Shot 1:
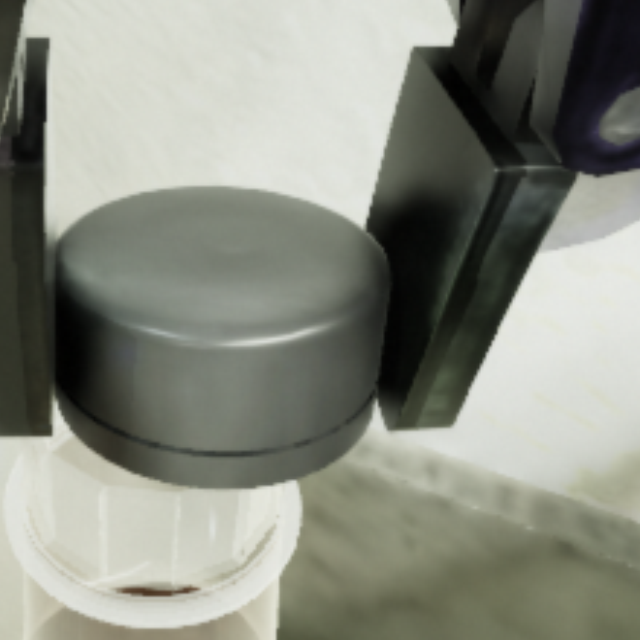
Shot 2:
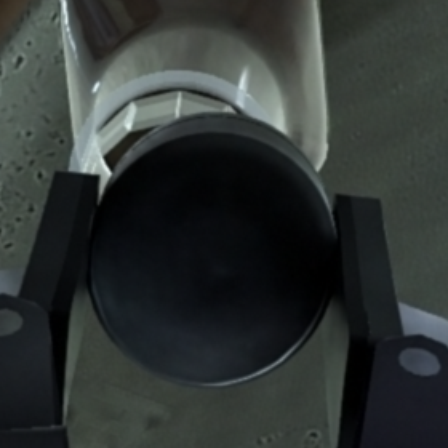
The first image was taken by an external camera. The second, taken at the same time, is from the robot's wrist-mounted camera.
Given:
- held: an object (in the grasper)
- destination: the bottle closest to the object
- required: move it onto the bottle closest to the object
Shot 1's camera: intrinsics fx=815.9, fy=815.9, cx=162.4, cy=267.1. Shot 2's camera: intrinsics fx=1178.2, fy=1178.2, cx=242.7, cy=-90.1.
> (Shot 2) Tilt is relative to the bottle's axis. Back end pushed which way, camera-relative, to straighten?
Away from the camera.

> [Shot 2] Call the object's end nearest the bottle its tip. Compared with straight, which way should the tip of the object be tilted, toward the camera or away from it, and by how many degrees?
Toward the camera, 5.4°

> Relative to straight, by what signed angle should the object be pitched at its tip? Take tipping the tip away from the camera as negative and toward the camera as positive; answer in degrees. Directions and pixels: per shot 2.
+5.4°

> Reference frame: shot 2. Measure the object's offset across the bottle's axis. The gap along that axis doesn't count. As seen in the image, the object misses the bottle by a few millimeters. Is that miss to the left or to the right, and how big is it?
To the right, 6.7 mm

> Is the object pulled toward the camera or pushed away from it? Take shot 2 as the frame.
pushed

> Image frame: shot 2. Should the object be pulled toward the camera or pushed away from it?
pulled
